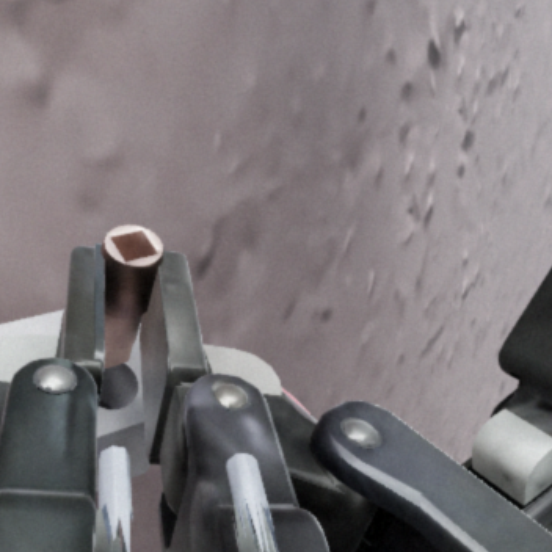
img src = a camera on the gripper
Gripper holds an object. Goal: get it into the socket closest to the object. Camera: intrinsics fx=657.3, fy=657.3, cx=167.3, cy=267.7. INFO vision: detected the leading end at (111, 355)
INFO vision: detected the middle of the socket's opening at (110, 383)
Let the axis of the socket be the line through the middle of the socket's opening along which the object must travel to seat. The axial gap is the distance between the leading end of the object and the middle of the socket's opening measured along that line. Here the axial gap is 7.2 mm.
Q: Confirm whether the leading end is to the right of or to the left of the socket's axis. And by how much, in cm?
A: left, 0.22 cm
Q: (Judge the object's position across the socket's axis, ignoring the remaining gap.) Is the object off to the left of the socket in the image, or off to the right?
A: It's off to the left.
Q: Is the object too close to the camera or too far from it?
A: Too far
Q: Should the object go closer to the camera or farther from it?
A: Closer
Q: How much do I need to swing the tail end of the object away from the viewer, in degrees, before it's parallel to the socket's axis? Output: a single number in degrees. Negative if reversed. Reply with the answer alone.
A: -3.5
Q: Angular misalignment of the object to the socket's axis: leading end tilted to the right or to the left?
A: right
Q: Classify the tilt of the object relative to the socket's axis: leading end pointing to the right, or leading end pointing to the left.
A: right
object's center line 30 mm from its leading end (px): (130, 260)
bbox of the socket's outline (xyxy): [81, 358, 138, 409]
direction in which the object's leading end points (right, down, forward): [-0.19, 0.70, 0.69]
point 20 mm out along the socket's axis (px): (130, 335)
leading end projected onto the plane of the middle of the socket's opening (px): (104, 371)
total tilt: 7.1 degrees
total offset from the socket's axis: 0.32 cm
